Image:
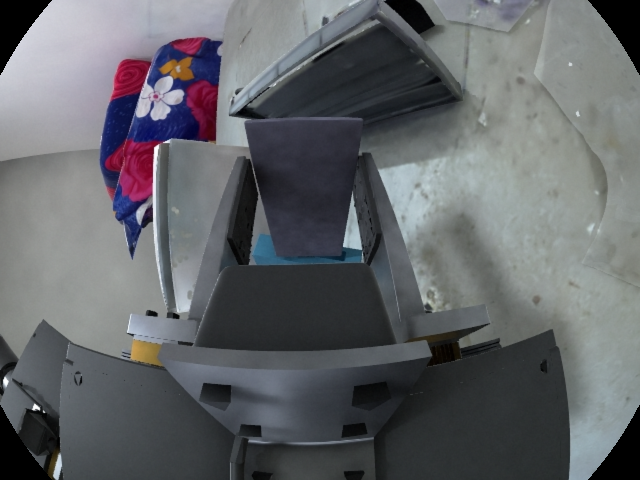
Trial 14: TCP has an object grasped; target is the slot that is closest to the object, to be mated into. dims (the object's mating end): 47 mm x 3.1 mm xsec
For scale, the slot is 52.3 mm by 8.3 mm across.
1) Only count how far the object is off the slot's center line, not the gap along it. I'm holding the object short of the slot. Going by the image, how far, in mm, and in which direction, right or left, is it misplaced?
1.7 mm, left

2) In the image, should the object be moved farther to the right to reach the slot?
Yes

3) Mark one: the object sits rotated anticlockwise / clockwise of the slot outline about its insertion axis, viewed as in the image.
anticlockwise

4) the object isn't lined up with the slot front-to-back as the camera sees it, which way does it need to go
back, away from the camera
